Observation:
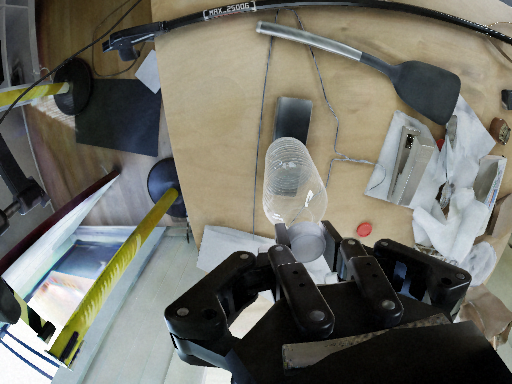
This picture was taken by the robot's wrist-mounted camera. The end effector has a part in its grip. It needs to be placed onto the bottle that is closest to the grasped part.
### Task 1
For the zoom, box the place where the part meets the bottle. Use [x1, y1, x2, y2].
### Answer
[260, 170, 360, 270]
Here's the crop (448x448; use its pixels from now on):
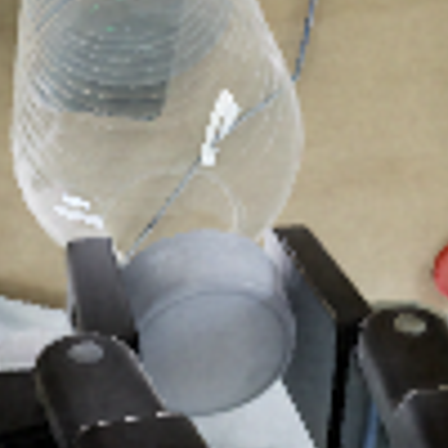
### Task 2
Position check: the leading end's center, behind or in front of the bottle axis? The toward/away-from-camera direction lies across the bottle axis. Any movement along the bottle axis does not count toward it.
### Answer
In front
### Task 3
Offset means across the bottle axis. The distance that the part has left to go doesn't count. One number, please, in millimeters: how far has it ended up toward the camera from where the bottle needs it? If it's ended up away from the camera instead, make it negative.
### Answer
+7.1 mm
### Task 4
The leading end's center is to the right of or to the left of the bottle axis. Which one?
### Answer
Right
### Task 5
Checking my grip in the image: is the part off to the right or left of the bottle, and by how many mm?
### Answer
Right, 1.7 mm
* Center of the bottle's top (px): (172, 234)
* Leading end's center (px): (194, 305)
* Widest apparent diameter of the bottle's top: 150 px
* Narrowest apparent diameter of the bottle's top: 125 px
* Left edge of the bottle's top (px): (97, 247)
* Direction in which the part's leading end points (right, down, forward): [-0.01, -0.45, 0.89]
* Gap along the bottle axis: 31.7 mm
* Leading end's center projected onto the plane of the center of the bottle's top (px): (175, 200)
